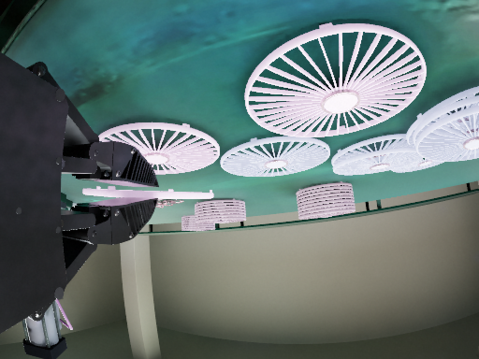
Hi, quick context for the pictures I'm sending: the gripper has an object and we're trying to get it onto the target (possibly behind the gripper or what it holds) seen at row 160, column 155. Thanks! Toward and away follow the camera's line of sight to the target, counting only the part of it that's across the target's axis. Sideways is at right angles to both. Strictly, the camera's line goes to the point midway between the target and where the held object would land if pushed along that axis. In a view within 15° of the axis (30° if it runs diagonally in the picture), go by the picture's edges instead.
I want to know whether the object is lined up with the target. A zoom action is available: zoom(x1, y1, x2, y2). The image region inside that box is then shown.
zoom(100, 100, 260, 260)
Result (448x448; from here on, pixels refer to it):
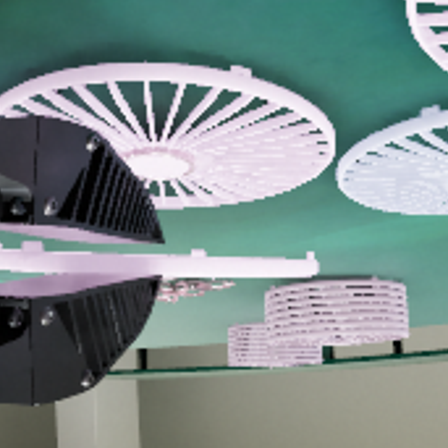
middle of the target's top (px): (155, 168)
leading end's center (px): (134, 247)
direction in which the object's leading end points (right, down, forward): [0.02, -1.00, 0.06]
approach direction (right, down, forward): [-0.07, -0.97, 0.24]
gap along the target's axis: 31 mm
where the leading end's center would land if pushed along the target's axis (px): (137, 171)
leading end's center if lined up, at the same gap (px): (153, 245)
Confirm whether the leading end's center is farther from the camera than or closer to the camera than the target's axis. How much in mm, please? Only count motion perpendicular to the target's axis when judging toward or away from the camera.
Hard to tell from this view: somewhere between 3 mm closer and 10 mm farther. I'd look again from closer, or from another side.
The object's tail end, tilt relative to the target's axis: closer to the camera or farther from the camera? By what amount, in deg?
12 degrees farther
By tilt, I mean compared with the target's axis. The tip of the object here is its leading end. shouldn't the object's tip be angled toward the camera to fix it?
no
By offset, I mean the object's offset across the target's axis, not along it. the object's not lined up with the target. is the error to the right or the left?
to the left
